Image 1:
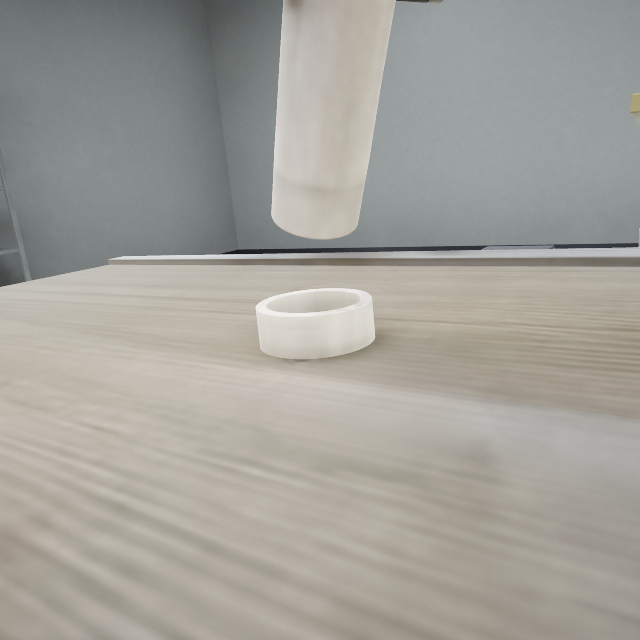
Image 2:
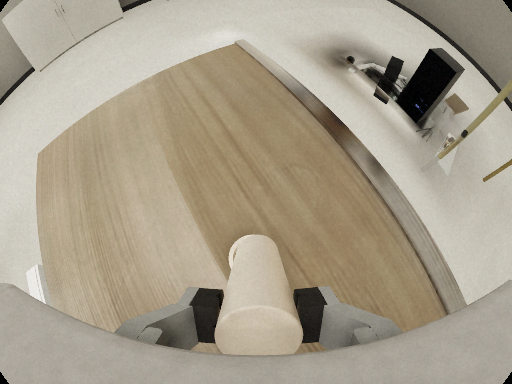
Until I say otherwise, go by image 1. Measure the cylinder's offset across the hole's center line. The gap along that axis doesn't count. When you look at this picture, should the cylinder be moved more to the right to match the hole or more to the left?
left

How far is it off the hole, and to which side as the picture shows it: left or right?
3 mm to the right

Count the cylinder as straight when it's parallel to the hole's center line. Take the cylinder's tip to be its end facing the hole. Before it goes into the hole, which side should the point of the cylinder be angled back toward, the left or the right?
It should be angled back toward the right.

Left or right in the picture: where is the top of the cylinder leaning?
Right

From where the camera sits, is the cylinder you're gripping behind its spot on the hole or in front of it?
Behind

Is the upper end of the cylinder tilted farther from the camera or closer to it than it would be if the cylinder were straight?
closer

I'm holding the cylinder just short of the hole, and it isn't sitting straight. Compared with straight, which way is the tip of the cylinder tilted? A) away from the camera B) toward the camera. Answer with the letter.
A

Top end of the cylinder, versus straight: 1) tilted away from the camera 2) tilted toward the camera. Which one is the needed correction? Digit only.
1
